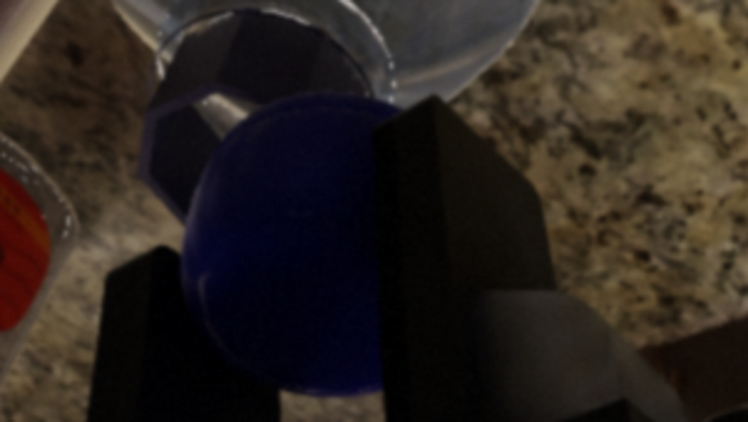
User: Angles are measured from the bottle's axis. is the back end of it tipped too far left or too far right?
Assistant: right
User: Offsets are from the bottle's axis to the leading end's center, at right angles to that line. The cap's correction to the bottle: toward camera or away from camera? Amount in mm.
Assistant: Away from camera, 5.3 mm.
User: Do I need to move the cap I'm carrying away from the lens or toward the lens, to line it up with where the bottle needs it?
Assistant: I need to move it away from the lens.
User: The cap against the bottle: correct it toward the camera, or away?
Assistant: away
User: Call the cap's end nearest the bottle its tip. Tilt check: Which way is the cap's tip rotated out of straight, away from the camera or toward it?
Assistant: The tip is rotated 3° away from the camera.
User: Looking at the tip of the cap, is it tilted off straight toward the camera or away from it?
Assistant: Away
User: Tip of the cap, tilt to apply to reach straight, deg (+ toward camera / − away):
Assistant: 3°
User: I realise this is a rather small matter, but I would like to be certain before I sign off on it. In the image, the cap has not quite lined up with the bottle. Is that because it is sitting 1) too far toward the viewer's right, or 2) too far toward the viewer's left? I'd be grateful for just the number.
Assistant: 1
